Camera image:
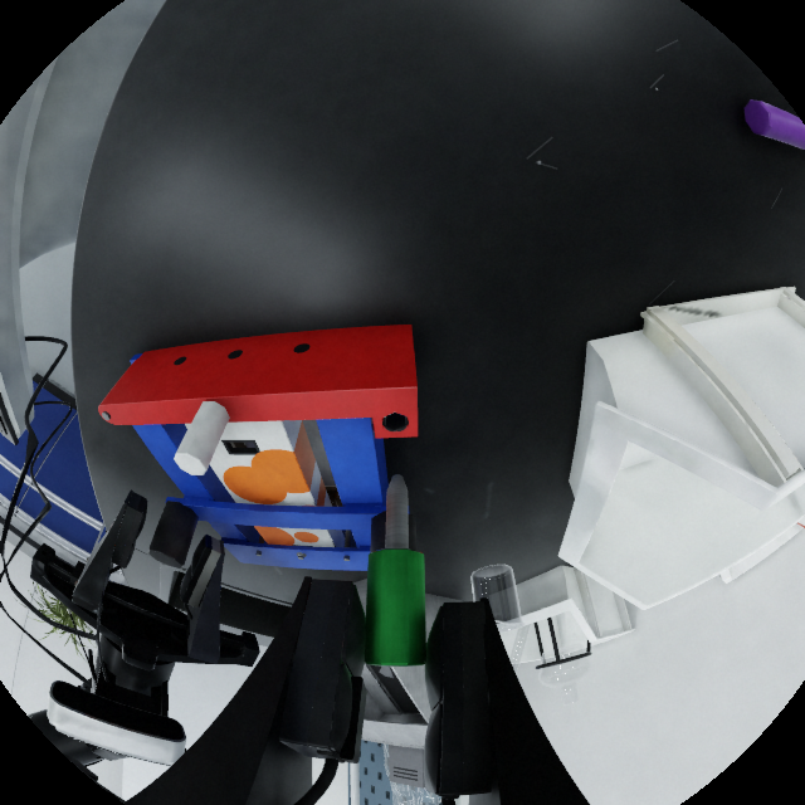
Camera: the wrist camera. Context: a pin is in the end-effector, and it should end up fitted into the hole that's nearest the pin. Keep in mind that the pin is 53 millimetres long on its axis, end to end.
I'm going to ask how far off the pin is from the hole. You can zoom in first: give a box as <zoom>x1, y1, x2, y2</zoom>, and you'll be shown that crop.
<zoom>280, 350, 530, 600</zoom>
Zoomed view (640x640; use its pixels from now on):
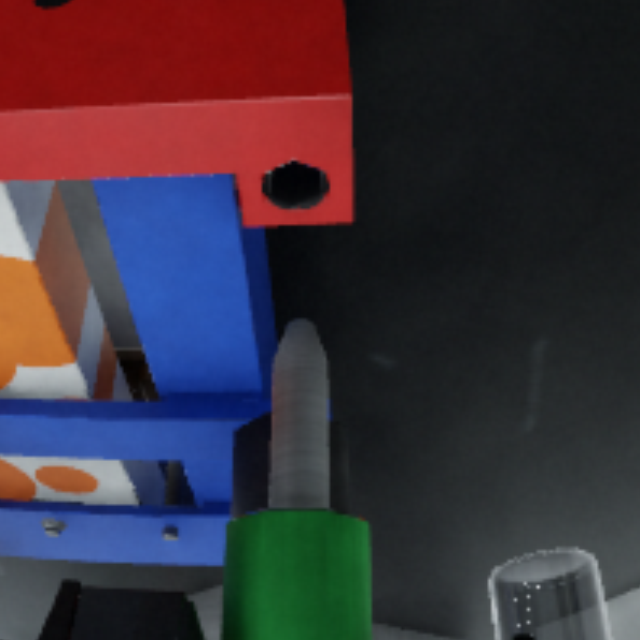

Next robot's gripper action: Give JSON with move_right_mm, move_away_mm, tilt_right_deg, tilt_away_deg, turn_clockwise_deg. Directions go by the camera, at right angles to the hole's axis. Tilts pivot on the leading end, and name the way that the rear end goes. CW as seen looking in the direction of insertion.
{"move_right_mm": -0.5, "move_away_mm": 4.6, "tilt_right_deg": 1, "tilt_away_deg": -6, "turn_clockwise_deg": 0}
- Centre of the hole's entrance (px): (295, 187)
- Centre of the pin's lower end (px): (301, 323)
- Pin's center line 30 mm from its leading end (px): (298, 581)
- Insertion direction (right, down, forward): [-0.02, -0.67, 0.75]
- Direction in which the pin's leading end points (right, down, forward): [0.00, -0.74, 0.67]
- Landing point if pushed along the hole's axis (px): (298, 164)
